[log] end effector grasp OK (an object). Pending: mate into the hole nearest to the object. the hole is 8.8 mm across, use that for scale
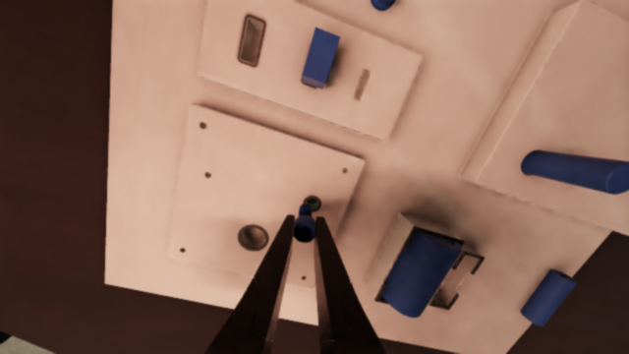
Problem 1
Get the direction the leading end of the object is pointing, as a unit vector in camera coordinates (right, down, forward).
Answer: [-0.04, -0.29, 0.96]

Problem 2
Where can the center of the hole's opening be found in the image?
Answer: (312, 204)

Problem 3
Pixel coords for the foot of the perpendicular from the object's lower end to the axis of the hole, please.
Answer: (312, 205)

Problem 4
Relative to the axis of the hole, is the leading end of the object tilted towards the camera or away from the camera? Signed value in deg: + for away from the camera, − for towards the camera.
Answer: 0.1

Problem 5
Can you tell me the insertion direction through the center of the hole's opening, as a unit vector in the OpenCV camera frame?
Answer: [-0.04, -0.29, 0.96]

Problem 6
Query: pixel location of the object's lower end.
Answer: (305, 209)

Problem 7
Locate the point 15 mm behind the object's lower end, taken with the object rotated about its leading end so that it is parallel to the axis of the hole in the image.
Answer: (305, 220)

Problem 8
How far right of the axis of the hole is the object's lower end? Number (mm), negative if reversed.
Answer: -4.8

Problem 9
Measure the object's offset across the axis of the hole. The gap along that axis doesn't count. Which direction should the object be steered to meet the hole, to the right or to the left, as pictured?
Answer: It should be steered to the right.

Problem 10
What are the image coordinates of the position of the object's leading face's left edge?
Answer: (298, 209)

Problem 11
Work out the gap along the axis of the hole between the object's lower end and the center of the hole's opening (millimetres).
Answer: 2.7 mm

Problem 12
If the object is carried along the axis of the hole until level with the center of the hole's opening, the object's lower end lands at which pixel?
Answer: (305, 207)

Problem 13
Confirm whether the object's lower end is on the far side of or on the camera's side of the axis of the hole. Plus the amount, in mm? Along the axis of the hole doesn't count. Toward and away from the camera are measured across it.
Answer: Far side, 2.3 mm

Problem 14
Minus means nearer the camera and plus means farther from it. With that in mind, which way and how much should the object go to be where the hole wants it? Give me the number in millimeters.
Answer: -2.3 mm

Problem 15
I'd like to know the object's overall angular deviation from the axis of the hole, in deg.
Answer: 0.1°
